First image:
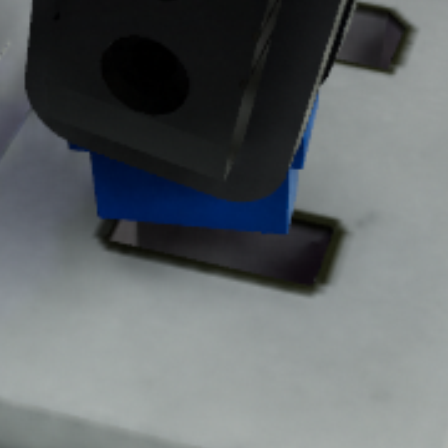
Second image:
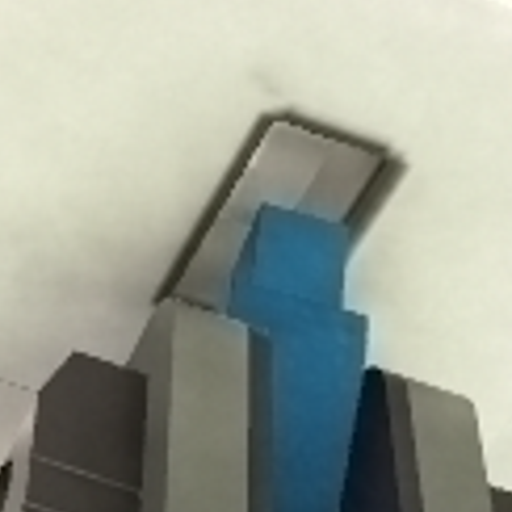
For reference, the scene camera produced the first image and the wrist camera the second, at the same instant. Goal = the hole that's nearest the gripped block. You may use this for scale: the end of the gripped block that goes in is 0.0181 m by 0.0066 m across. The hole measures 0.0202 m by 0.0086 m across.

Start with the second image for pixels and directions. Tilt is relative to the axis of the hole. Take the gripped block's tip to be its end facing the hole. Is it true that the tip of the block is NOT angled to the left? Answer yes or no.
yes
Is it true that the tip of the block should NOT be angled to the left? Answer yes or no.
no
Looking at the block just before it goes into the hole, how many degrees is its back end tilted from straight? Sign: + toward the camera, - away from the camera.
-3°
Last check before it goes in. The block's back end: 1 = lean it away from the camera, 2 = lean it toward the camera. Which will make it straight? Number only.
2
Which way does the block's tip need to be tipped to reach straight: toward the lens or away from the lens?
Away from the lens, by 3°.
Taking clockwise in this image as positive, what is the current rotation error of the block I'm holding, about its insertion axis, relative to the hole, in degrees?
-7°
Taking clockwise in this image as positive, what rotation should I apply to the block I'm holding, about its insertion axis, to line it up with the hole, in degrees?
+7°
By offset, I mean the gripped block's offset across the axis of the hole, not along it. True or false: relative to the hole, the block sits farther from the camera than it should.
True
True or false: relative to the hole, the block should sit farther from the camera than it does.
False
